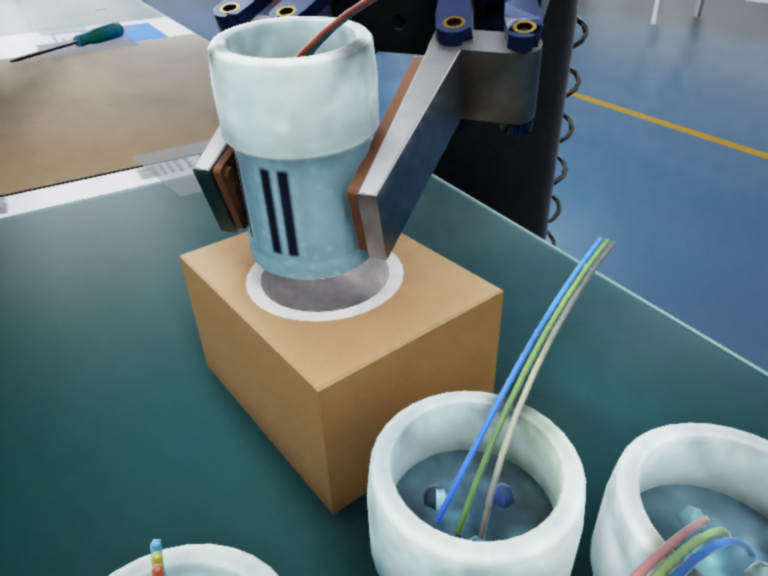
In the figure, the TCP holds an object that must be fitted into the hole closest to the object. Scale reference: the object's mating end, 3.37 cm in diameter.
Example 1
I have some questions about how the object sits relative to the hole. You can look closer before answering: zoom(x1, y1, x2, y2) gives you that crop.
zoom(120, 0, 570, 450)
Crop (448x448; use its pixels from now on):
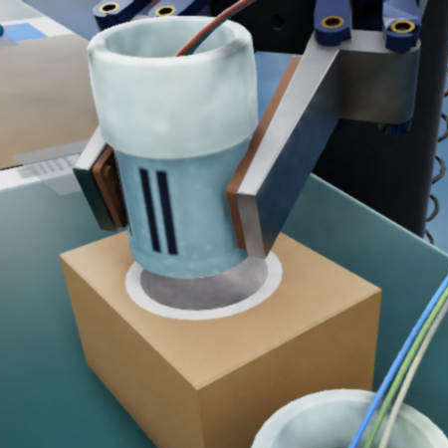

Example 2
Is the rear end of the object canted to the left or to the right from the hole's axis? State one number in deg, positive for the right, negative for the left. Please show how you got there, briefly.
Lower end at x=194, y=241
50 mm back along its center line: x=171, y=47
If it were straight, that would be at x=173, y=43
The difference has a component of 2.2 px to the left
At about 4.63 px/mm, that's 2.2 / 4.63 = 0.5 mm
Its rear end leans asin(0.5 / 50) = 1° that way, so its lower end points to the right
=> -1

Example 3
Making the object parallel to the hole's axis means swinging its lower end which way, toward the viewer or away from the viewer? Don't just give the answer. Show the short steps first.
If it were straight, the object would be seen about 61° from end-on
It's seen about 56° from end-on
Its rear end leans 61 - 56 = 5° toward the viewer, so its lower end points away from the viewer
=> Toward

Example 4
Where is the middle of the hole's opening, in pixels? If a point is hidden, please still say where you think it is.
x=204, y=272

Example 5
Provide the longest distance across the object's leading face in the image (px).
127

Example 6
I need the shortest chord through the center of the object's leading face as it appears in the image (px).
70

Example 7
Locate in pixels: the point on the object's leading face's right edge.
x=257, y=234

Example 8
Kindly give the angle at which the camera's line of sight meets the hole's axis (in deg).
58

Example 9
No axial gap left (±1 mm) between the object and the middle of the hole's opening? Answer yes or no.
No

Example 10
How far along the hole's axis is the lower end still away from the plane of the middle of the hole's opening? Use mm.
9.8 mm

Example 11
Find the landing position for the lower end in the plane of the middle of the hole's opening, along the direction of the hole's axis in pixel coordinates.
x=197, y=272

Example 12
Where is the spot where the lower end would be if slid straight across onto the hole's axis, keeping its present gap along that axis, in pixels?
x=201, y=241
